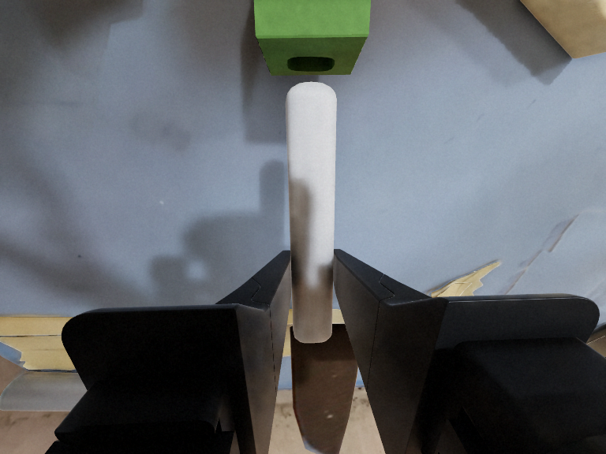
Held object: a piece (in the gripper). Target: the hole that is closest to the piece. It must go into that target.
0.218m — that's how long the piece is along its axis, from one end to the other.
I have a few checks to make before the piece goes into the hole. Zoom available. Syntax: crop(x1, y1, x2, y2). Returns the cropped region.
crop(140, 0, 490, 350)
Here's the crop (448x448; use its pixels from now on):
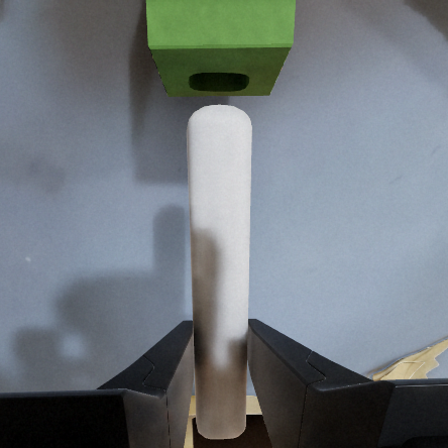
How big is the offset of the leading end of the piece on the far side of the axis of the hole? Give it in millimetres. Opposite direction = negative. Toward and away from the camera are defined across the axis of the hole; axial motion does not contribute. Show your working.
Leading end at [218, 106], hole at [218, 82]
Gap along the axis ≈ 11.8 mm
Pushed straight in, it lands at [219, 60]
Its miss has a component of 21.6 px closer to the camera
Scale that way ≈ 1.54 px/mm
Offset = 21.6 / 1.54 = 14.0 mm
Final answer: -14.0
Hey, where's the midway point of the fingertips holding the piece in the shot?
[215, 332]
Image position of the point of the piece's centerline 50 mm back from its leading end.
[219, 269]
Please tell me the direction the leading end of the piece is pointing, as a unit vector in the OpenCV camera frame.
[-0.01, -0.97, -0.26]
